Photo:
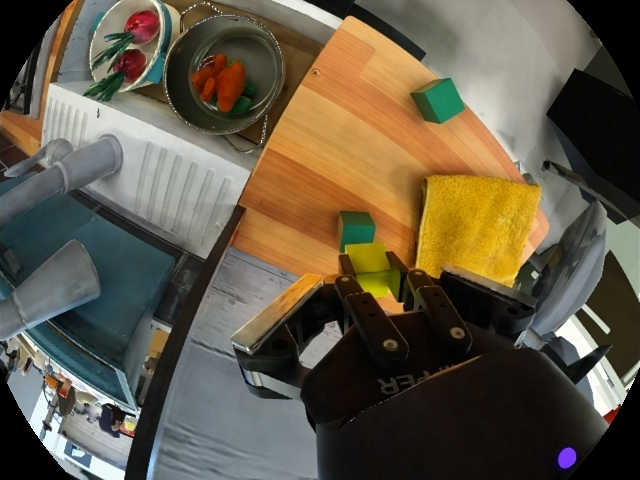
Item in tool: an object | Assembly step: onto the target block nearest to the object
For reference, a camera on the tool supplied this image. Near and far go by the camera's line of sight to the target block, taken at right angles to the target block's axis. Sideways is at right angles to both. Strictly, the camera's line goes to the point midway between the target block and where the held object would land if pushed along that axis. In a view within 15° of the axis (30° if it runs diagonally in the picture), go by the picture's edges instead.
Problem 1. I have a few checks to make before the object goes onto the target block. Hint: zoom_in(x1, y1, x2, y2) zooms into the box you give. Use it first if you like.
zoom_in(310, 190, 420, 300)
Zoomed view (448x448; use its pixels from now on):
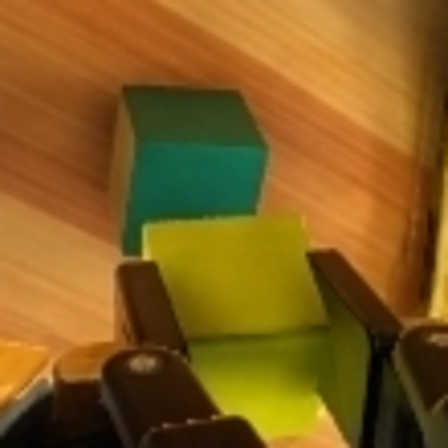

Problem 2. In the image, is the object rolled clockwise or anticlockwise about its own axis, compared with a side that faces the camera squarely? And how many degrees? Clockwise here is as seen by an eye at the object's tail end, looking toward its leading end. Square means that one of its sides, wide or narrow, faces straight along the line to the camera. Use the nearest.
13 degrees clockwise

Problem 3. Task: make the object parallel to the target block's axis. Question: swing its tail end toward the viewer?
yes

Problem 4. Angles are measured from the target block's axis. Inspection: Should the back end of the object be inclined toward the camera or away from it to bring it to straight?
The back end should be inclined 6° toward the camera.

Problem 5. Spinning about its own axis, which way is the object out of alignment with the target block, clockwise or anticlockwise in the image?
It's out anticlockwise.

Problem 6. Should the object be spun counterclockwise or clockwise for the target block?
Clockwise

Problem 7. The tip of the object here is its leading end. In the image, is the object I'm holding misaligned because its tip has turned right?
Yes

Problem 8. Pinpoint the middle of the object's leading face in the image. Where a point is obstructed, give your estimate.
[218, 274]

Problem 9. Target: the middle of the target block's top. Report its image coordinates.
[195, 204]

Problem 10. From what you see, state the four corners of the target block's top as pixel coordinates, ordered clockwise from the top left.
[136, 141], [272, 147], [247, 261], [120, 257]

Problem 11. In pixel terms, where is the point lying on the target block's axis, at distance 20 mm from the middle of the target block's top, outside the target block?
[212, 257]

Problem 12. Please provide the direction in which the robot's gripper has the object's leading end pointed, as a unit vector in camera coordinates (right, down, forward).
[-0.03, -0.63, 0.78]

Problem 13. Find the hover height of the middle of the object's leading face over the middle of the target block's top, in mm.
28

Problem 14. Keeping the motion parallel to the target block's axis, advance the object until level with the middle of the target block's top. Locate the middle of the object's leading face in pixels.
[193, 197]
